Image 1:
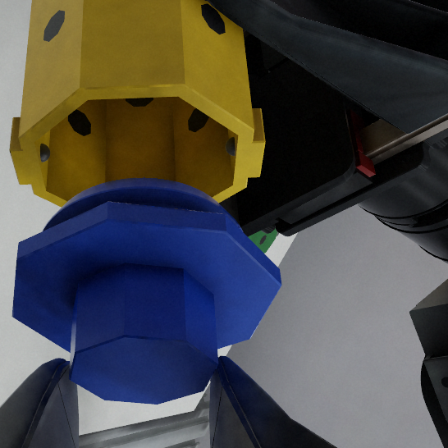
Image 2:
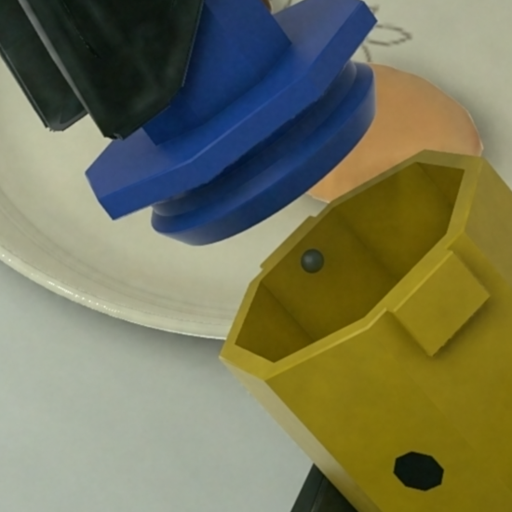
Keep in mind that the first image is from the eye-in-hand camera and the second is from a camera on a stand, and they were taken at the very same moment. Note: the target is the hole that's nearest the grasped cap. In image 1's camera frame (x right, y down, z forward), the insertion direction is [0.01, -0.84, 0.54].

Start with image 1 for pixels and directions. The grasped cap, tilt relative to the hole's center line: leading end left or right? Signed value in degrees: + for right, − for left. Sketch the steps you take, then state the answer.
Leading end at (141, 235)
20 mm back along its center line: (142, 327)
If it were straight, that would be at (142, 331)
The difference has a component of 0.9 px left
At about 5.65 px/mm, that's 0.9 / 5.65 = 0.2 mm
Its rear end leans asin(0.2 / 20) = 1° that way, so its leading end points right
So: 1
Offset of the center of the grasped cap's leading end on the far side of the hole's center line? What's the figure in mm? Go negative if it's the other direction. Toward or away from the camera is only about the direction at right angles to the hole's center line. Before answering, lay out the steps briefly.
Image 1: leading end at (141, 235), hole at (137, 164)
Image 2: leading end at (277, 170), hole at (346, 259)
Let g be the gap along the axis, d the offset away from image 1's camera, and s the offset to the right in image 1
s ≈ 0.8 mm
In image 1 it looks 13.6 mm out along the axis: 0.79 g + 0.61 d = 13.6
In image 2 it looks 0.8 mm across the axis (right is positive): -0.98 d + 0.19 s = 0.8
Solving: g = 17.7 mm, d = -0.7 mm
So: -0.7
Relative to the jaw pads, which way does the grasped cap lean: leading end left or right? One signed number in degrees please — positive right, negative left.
1
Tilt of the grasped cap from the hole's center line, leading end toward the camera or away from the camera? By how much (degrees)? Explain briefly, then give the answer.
If it were straight, the grasped cap would be seen about 58° from end-on
It's seen about 53° from end-on
Its rear end leans 58 - 53 = 5° toward the camera, so its leading end points away from the camera
So: away, 5°
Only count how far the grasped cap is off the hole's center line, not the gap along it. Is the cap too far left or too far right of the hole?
right
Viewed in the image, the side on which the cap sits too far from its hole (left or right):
Right
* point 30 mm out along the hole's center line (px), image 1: (138, 294)
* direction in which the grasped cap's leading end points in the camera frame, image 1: [0.02, -0.79, 0.61]
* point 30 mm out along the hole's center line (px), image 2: (218, 111)
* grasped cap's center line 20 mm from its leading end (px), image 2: (197, 61)
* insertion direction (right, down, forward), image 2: [0.64, 0.72, 0.27]
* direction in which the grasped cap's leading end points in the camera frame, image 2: [0.59, 0.77, 0.25]
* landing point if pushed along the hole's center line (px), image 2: (352, 256)
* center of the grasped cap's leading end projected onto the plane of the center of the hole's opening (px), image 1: (140, 162)
